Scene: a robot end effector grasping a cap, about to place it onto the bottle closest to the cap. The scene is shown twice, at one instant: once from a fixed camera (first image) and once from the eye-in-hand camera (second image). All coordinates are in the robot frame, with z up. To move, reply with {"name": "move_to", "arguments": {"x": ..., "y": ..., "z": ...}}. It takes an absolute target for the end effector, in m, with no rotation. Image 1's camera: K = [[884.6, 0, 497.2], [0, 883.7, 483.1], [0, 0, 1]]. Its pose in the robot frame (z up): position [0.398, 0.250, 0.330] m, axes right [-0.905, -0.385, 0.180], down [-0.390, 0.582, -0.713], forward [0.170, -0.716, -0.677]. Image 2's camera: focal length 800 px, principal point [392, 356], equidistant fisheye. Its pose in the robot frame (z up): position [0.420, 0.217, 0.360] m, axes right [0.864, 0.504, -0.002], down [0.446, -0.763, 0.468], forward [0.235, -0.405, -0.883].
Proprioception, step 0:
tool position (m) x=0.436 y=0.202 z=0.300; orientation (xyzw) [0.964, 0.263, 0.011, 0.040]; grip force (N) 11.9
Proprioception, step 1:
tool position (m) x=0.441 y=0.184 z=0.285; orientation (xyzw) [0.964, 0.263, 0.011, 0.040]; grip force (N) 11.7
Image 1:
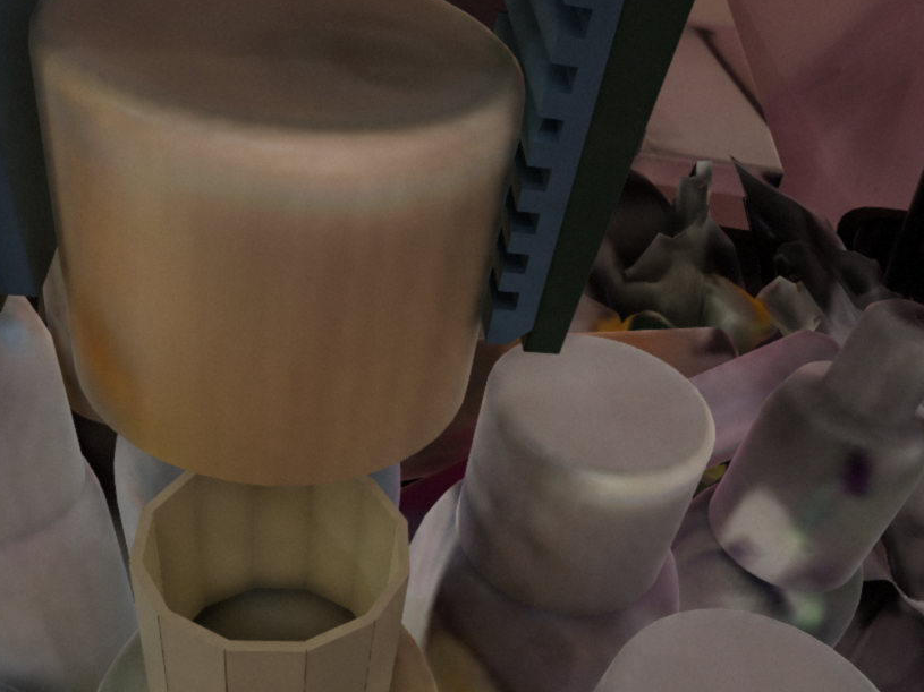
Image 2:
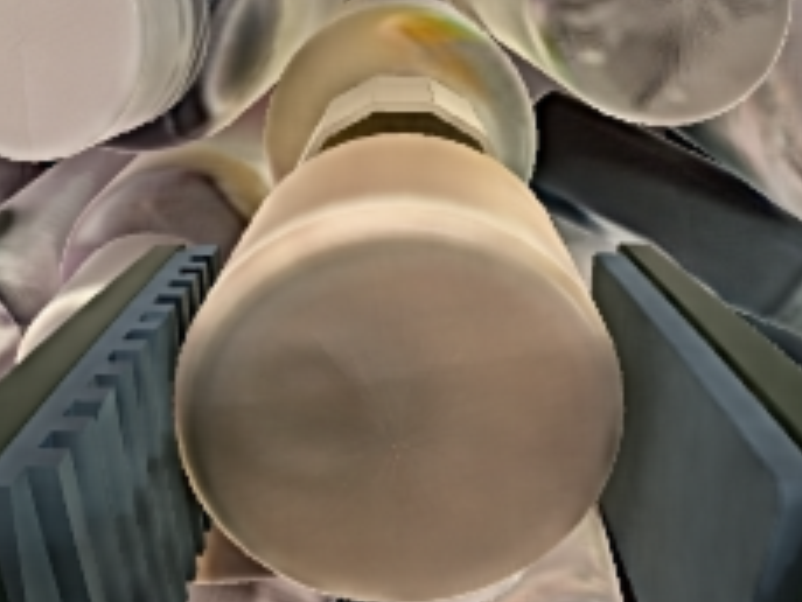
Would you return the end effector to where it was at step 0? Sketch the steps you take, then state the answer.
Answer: Now at x=0.441 y=0.184 z=0.285
Move by x=-0.005 y=0.018 z=0.015
x: 0.441 - 0.005 = 0.436
y: 0.184 + 0.018 = 0.202
z: 0.285 + 0.015 = 0.300
Answer: {"name": "move_to", "arguments": {"x": 0.436, "y": 0.202, "z": 0.300}}
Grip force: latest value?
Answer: 11.7 N
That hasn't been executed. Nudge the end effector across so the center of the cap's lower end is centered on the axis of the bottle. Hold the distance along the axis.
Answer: {"name": "move_to", "arguments": {"x": 0.440, "y": 0.186, "z": 0.285}}
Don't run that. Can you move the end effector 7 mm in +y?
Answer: {"name": "move_to", "arguments": {"x": 0.441, "y": 0.191, "z": 0.285}}
